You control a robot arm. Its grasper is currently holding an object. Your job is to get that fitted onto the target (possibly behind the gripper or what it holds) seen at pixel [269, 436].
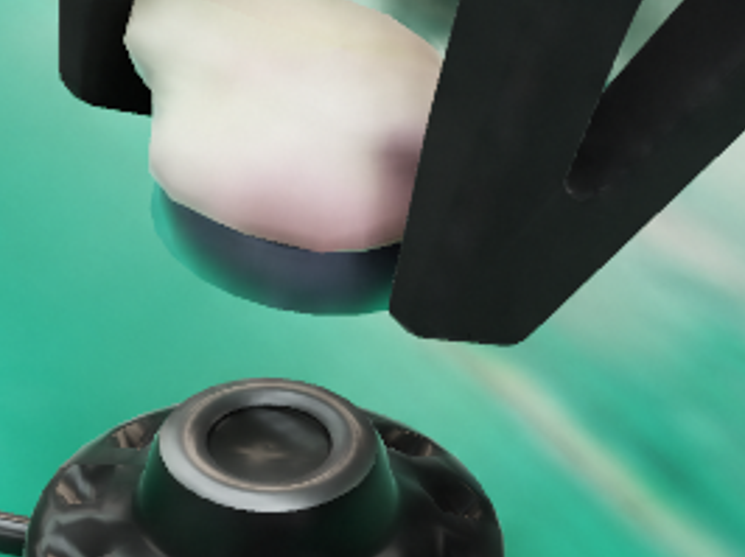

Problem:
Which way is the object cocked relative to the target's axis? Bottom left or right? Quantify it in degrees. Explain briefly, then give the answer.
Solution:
Bottom at [309, 222]
10 mm back along its center line: [324, 116]
If it were straight, that would be at [311, 115]
The difference has a component of 12.6 px right
At about 13.03 px/mm, that's 12.6 / 13.03 = 1.0 mm
Its back end leans asin(1.0 / 10) = 6° that way, so its bottom points left
=> left, 6 degrees
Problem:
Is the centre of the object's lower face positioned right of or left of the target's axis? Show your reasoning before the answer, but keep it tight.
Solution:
Bottom at [309, 222], target at [269, 436]
Gap along the axis ≈ 19.8 mm
Pushed straight on, it lands at [305, 417]
Its miss has a component of 35.6 px right
Scale that way ≈ 12.11 px/mm
Offset = 35.6 / 12.11 = 2.9 mm
=> right
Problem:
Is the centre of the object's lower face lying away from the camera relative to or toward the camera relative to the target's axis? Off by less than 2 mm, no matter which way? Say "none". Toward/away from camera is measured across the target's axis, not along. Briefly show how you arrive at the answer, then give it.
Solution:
Bottom at [309, 222], target at [269, 436]
Gap along the axis ≈ 19.8 mm
Pushed straight on, it lands at [305, 417]
Its miss has a component of 20.5 px away from the camera
Scale that way ≈ 7.39 px/mm
Offset = 20.5 / 7.39 = 2.8 mm
=> away
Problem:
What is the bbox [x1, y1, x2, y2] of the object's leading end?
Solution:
[149, 134, 464, 315]
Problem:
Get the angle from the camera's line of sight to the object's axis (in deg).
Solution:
56 degrees
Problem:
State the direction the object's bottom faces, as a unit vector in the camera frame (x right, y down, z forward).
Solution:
[-0.22, 0.75, 0.63]
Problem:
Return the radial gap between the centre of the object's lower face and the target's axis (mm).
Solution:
4.0 mm
